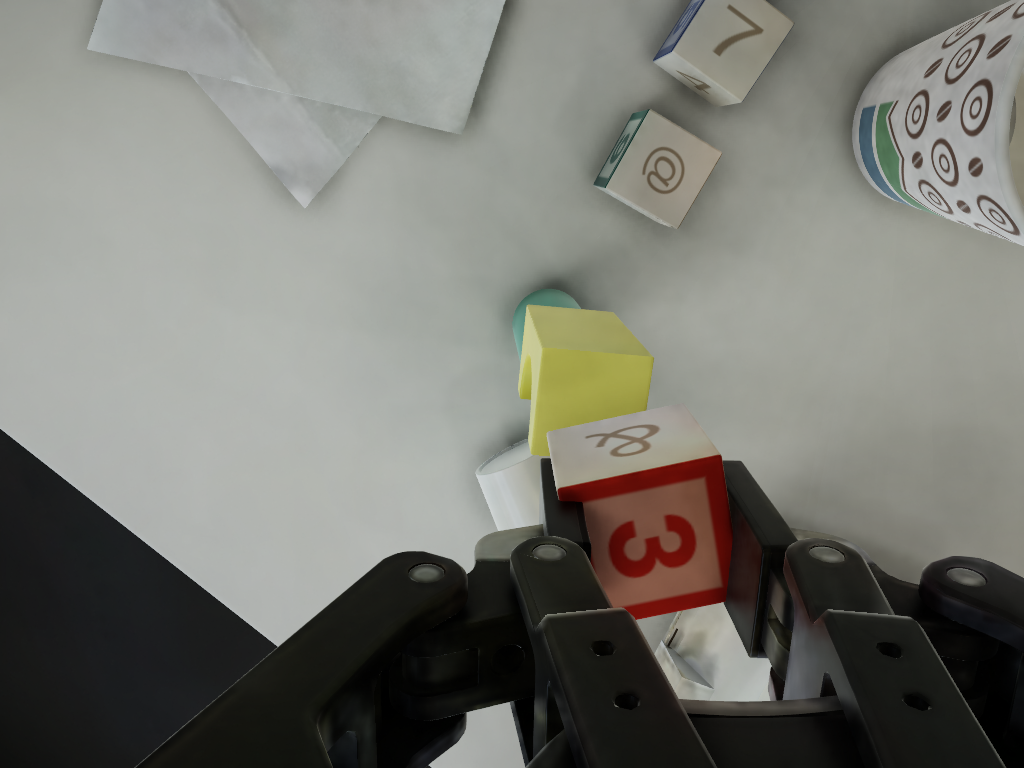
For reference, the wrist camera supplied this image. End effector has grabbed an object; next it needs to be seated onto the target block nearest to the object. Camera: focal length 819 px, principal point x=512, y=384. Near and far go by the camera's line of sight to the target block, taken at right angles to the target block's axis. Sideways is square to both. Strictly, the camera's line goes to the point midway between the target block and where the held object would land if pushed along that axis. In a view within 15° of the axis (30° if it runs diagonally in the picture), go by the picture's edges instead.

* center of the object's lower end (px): x=626, y=479
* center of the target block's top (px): x=591, y=406
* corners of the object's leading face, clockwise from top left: x=545, y=430, x=684, y=401, x=705, y=526, x=572, y=553
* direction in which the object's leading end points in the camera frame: [-0.02, -0.29, 0.96]
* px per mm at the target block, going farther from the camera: 3.7

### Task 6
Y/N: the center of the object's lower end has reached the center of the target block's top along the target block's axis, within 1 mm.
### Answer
no
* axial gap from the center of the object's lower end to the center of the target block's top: 33.0 mm
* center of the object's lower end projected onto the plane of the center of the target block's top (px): x=603, y=430

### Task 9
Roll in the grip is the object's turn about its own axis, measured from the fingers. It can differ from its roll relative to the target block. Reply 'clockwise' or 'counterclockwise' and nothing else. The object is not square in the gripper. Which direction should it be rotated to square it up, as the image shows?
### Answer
clockwise

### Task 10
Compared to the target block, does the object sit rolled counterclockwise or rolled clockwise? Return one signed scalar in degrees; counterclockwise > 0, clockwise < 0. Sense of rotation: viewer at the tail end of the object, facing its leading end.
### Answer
18

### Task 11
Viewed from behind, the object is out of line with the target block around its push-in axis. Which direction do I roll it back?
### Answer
Clockwise

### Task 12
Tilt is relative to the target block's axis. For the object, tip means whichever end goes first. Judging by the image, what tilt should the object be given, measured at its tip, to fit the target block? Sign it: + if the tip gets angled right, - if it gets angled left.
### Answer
-2°

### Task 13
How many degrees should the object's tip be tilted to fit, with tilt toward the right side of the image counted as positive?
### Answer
-2°

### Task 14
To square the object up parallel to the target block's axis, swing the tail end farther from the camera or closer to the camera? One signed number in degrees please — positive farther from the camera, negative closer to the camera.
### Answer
0

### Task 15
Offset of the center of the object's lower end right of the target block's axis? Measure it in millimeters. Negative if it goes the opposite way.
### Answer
0.1

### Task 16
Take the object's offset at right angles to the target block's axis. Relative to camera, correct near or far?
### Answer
Near
